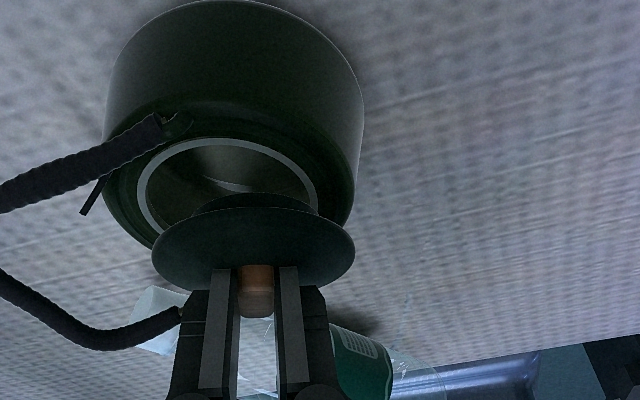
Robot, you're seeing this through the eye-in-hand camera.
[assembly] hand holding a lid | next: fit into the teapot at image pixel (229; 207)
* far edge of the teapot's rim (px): [226, 255]

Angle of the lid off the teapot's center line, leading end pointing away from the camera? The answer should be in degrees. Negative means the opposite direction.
-11.0

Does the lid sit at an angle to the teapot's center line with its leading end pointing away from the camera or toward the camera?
toward
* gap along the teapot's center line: 8.5 mm
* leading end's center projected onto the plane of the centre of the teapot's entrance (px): [257, 207]
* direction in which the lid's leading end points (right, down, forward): [-0.07, -0.85, 0.52]
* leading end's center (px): [256, 226]

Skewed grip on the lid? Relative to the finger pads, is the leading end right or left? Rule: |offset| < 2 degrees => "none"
none
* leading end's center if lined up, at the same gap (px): [226, 227]
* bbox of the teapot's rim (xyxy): [145, 145, 310, 255]
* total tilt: 11.9 degrees
